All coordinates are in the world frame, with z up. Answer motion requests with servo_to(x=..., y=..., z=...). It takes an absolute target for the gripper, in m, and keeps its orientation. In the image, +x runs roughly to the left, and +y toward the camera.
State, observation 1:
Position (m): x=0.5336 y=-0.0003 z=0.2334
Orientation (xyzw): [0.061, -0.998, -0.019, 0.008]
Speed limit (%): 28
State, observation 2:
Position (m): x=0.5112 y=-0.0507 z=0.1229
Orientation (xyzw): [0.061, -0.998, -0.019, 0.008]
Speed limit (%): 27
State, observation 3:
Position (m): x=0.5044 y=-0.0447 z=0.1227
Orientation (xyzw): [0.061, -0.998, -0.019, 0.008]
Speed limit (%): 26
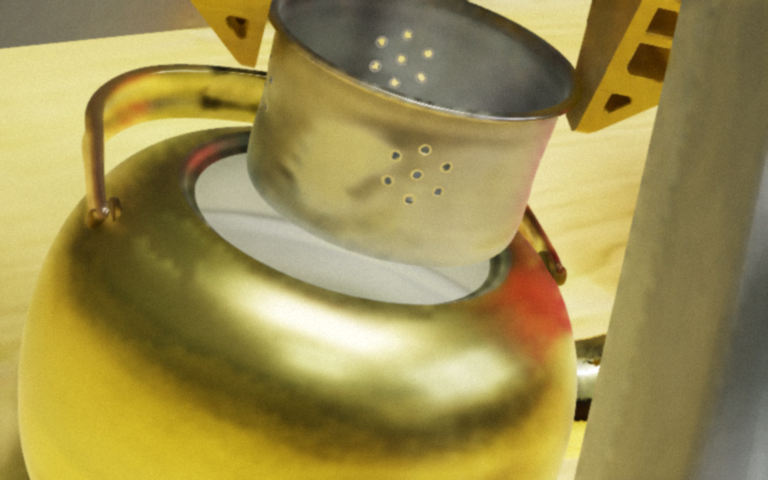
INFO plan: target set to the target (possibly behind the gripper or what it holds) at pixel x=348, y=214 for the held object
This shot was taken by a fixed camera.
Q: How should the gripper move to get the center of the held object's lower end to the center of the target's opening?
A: servo_to(x=0.5106, y=-0.0401, z=0.1210)
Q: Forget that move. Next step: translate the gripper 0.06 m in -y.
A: servo_to(x=0.5044, y=-0.1047, z=0.1227)
